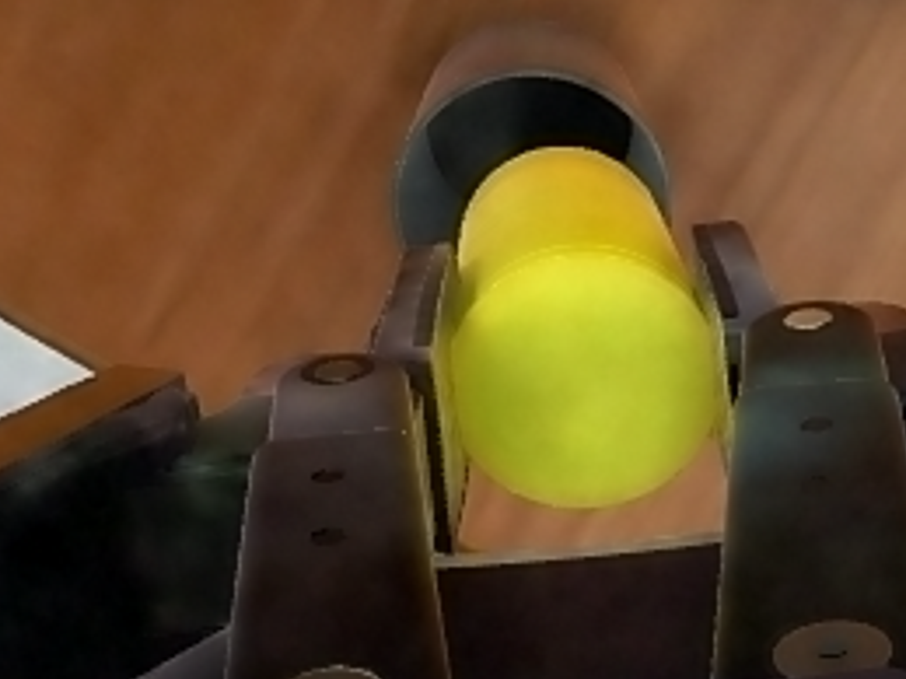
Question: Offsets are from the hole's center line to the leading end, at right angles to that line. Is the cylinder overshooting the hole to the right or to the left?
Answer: right
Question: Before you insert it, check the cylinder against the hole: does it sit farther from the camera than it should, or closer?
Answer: Farther
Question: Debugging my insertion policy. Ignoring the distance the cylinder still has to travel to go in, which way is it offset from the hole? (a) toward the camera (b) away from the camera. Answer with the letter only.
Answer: b
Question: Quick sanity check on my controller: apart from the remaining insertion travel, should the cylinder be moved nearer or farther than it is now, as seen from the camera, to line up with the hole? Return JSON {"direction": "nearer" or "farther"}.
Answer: {"direction": "nearer"}
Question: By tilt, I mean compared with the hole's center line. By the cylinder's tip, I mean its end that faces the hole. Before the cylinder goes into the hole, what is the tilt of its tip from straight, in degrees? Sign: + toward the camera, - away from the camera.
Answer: -2°
